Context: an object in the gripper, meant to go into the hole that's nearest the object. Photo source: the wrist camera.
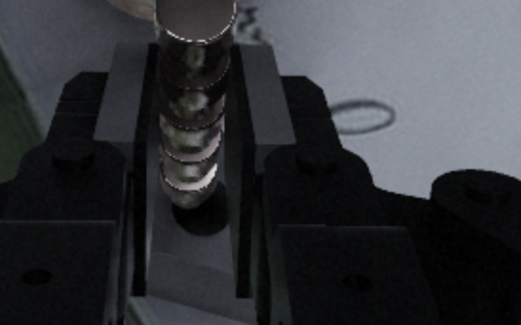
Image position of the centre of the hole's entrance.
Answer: (202, 205)
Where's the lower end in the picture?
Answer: (188, 190)
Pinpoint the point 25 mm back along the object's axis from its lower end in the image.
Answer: (190, 147)
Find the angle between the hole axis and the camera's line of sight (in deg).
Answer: 19
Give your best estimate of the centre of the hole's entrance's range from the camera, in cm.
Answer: 21.4 cm
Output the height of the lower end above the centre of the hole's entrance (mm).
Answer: 2.5
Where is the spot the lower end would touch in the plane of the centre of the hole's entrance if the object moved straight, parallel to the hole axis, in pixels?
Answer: (187, 194)
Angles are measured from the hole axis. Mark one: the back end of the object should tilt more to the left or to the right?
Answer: right
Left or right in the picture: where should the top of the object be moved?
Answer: Right
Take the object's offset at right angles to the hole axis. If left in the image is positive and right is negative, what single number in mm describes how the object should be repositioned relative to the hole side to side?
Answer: -3.8 mm
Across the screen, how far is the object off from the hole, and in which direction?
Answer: 3.8 mm to the left
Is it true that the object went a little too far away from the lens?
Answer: Yes
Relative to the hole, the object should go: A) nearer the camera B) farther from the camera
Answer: A
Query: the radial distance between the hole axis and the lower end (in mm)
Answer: 3.9
